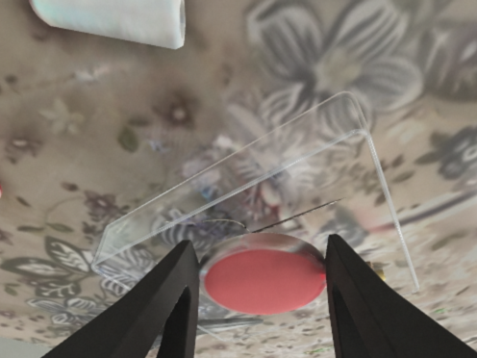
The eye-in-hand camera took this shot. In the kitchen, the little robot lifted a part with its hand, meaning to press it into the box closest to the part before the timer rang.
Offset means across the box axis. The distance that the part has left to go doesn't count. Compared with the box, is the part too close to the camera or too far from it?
Too close
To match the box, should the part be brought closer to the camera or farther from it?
Farther
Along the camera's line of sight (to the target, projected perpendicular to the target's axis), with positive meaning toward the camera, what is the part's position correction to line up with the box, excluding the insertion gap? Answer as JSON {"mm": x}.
{"mm": -7.2}
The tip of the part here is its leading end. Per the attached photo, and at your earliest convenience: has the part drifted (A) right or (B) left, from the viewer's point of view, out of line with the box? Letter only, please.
B
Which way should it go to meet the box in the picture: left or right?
Right
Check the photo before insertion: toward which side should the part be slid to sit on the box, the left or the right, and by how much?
The right, 1.3 mm
